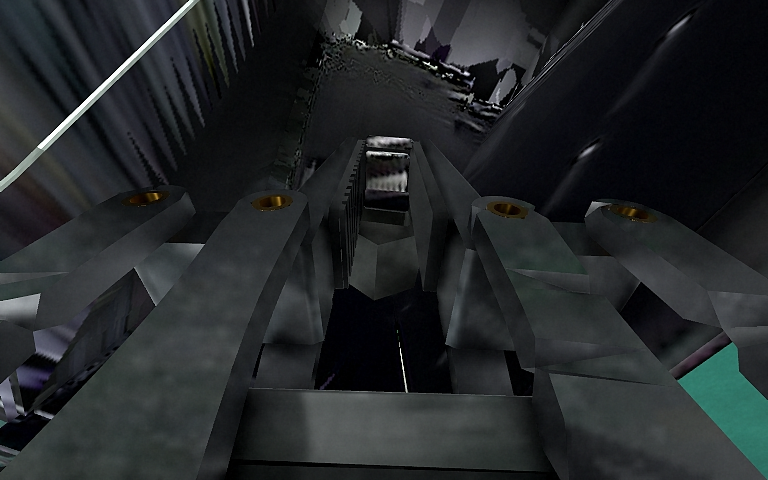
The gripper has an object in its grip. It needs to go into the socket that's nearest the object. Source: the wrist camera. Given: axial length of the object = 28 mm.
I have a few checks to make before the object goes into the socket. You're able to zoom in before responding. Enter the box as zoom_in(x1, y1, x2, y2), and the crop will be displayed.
zoom_in(310, 100, 450, 240)
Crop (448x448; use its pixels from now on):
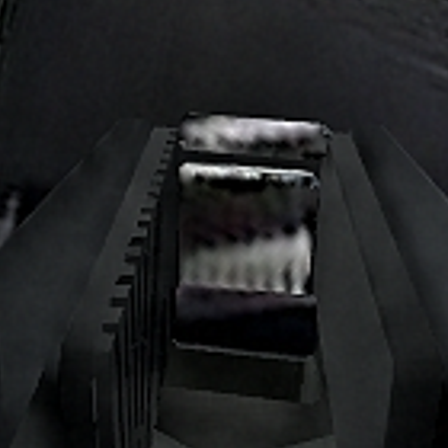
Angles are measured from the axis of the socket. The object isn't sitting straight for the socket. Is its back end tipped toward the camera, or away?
Away
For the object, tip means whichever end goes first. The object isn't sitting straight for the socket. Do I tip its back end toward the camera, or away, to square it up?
Toward
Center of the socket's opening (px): (237, 358)
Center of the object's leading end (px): (239, 345)
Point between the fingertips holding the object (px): (249, 216)
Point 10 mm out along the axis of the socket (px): (242, 295)
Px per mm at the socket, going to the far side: 4.6
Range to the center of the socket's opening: 11.9 cm
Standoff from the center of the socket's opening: 2.5 mm
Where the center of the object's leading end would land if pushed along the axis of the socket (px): (238, 360)
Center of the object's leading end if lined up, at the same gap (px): (238, 343)
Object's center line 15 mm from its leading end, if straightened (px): (248, 244)
